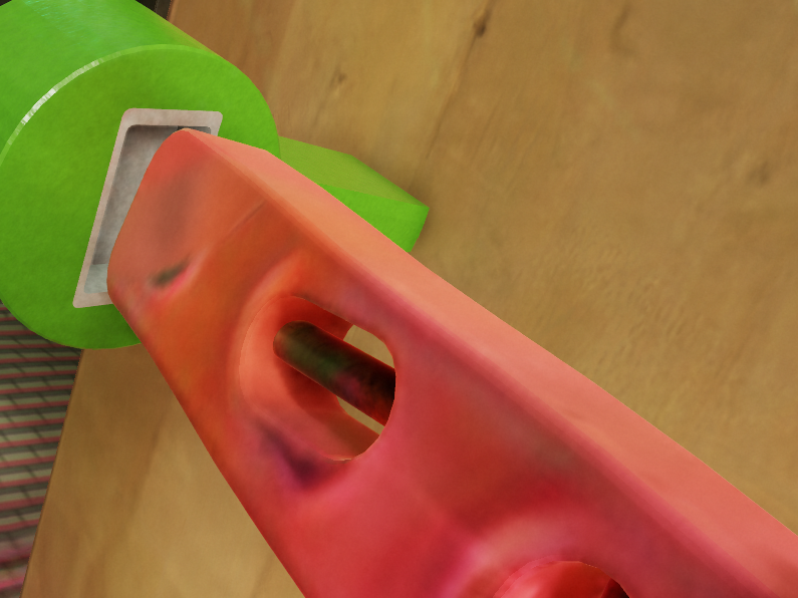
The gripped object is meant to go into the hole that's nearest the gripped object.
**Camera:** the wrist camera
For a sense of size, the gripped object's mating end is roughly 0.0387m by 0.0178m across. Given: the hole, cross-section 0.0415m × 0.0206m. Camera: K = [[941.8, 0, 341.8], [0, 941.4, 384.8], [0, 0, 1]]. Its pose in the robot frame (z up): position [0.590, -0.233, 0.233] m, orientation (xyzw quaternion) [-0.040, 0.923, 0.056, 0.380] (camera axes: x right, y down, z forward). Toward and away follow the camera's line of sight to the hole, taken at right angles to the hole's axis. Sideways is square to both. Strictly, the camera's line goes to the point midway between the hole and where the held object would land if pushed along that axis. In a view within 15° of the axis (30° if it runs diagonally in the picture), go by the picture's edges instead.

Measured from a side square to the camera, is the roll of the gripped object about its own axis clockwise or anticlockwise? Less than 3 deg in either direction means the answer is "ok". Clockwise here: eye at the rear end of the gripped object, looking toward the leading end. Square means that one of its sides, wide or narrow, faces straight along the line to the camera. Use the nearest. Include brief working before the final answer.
Across its leading end, its midline runs from (146, 265) to (198, 149)
Square to the camera, that would run from (124, 253) to (219, 164)
So it's rolled about 24° anticlockwise
Answer: Anticlockwise
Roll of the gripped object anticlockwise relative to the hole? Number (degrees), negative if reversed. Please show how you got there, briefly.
Across its leading end, its midline runs from (146, 265) to (198, 149)
Matched to the hole, that would run from (156, 268) to (188, 145)
So it's rolled about 10° clockwise
Answer: -10
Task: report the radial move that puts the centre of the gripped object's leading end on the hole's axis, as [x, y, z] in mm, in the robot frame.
[3.8, 7.4, -6.2]
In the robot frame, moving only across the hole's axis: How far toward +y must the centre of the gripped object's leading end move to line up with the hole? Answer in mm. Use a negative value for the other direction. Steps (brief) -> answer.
Move toward the bottom of the picture ≈ 3.9 mm, along [0.39, 0.76, 0.52]
Move away from the viewer ≈ 9.6 mm, along [0.24, 0.46, -0.86]
y: 3.9 × 0.76 + 9.6 × 0.46 = 7.4 mm
Answer: 7.4
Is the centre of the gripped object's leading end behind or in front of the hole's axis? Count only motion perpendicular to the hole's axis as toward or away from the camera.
In front
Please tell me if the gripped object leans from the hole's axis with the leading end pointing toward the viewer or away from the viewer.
Away
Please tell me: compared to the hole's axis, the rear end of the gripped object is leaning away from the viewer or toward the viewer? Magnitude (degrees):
Toward, 13 deg
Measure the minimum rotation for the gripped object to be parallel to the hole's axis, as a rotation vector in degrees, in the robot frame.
[-6, -11, -4]
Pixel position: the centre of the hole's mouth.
(147, 211)
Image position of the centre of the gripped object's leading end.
(171, 208)
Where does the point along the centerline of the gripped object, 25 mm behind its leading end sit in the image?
(218, 257)
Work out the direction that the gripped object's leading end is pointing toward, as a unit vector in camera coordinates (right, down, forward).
[-0.47, -0.49, 0.73]
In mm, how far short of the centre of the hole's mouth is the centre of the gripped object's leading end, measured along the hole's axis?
16.3 mm
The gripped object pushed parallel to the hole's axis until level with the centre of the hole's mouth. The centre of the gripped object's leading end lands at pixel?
(132, 173)
